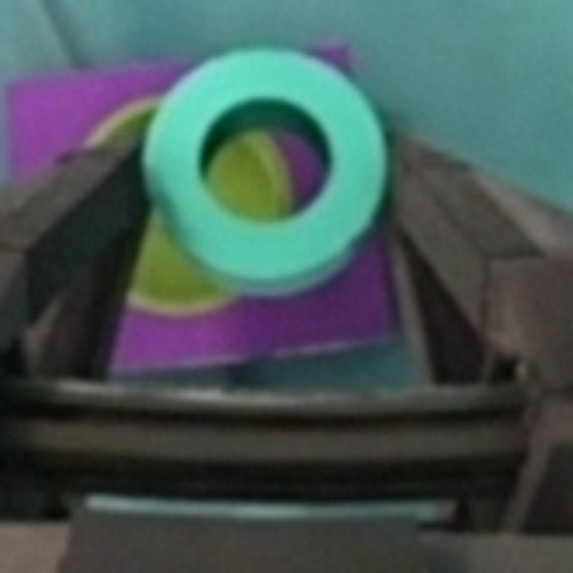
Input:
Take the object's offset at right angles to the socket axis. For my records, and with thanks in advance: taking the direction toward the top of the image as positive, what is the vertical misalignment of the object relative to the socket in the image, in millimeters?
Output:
-1.4 mm
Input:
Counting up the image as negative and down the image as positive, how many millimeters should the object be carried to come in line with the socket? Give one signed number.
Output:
-1.4 mm
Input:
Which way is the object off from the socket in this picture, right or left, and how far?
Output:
Right, 19.6 mm
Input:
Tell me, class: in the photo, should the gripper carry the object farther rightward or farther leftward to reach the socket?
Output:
It should carry it farther leftward.
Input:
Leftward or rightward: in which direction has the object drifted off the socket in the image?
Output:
Rightward
